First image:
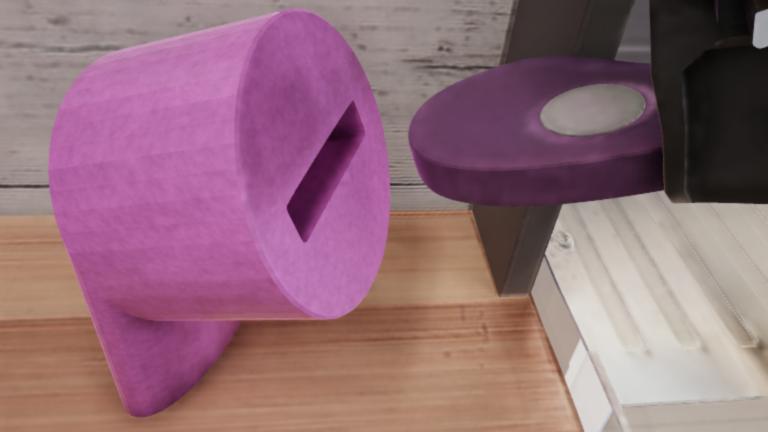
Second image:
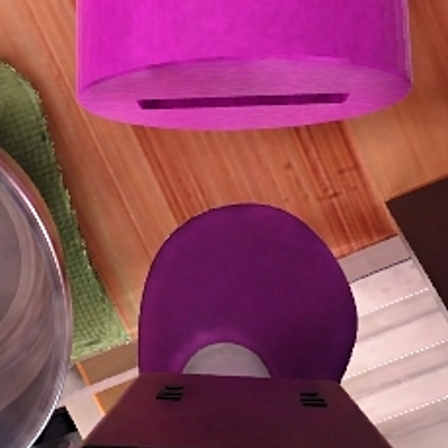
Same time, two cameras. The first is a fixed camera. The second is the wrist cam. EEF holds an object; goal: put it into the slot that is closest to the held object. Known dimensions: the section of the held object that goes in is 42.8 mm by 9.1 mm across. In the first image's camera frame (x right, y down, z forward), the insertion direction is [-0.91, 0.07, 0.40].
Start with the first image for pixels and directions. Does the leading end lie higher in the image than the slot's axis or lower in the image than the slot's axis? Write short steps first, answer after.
Leading end at (415, 136), slot at (330, 165)
Gap along the axis ≈ 22.2 mm
Pushed straight in, it lands at (324, 148)
Its miss has a component of 17.5 px up in the image
Scale that way ≈ 4.42 px/mm
Offset = 17.5 / 4.42 = 4.0 mm
Final answer: higher
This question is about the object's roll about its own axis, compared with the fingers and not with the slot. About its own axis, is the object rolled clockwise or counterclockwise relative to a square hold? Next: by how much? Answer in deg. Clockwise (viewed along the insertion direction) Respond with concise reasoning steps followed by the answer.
Across its leading end, its midline runs from (410, 118) to (421, 153)
Square in the fingers, that would run from (410, 118) to (421, 153)
So it's rolled about 0°
Final answer: 0 deg
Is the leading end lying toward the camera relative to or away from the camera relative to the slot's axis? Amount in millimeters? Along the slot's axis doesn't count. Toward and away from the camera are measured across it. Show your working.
The first image: leading end at (415, 136), slot at (330, 165)
The second image: leading end at (246, 203), slot at (242, 101)
Let g be the gap along the axis, d the offset away from the first image's camera, and s the offset downward in the first image
s ≈ -4.0 mm
In the first image it looks 18.5 mm out along the axis: 0.88 g + 0.47 d + 0.01 s = 18.5
In the second image it looks 0.2 mm across the axis (right is positive): 0.86 d - 0.51 s = 0.2
Solving: g = 22.2 mm, d = -2.1 mm
Final answer: toward, 2.1 mm
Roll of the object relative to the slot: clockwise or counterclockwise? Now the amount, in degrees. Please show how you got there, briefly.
Across its leading end, its midline runs from (410, 118) to (421, 153)
Matched to the slot, that would run from (410, 118) to (421, 153)
So it's rolled about 0°
Final answer: 0 deg
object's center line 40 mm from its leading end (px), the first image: (616, 114)
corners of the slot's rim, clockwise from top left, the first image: (352, 98), (366, 133), (304, 245), (284, 206)
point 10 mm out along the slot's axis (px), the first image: (370, 160)
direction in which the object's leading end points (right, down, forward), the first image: [-0.91, 0.05, 0.42]
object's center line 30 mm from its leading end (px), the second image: (246, 355)
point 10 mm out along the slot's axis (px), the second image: (243, 147)
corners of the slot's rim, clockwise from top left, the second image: (135, 99), (350, 92), (344, 102), (141, 109)
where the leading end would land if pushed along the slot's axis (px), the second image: (243, 96)
